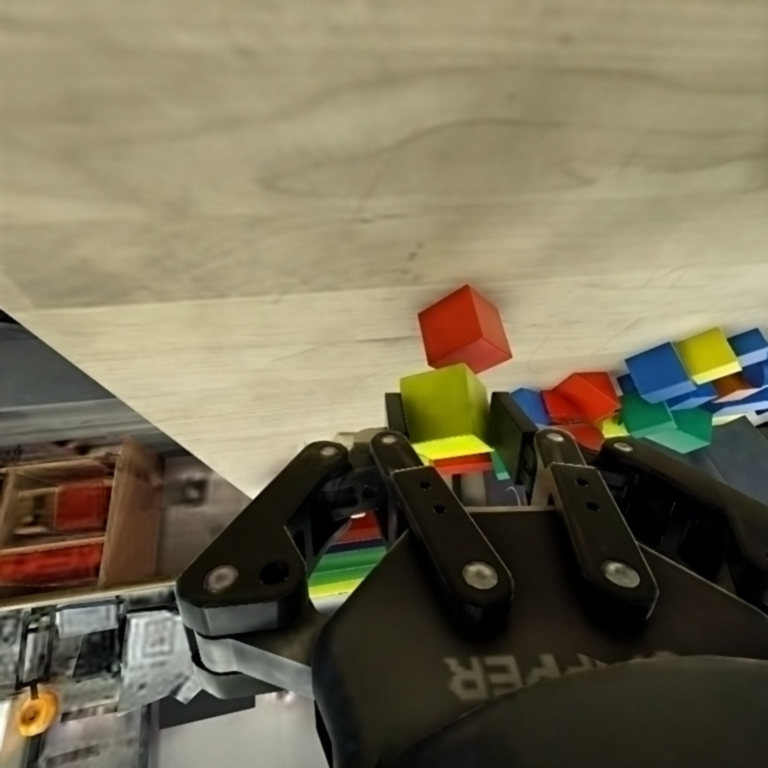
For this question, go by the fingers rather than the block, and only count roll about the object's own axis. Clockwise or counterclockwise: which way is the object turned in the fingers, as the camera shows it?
counterclockwise

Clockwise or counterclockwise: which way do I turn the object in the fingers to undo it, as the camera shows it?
clockwise

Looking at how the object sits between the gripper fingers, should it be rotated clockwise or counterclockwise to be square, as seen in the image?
Clockwise

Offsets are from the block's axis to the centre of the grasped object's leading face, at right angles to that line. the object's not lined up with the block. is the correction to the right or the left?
to the right

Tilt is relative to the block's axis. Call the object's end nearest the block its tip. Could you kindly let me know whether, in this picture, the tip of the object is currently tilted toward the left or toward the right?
The tip is tilted toward the right.

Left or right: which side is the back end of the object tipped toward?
Left

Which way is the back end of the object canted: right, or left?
It's canted left.

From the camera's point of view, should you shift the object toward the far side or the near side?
The far side

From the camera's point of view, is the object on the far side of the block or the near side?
The near side

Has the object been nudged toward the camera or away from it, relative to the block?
Toward it

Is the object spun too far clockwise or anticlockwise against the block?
clockwise
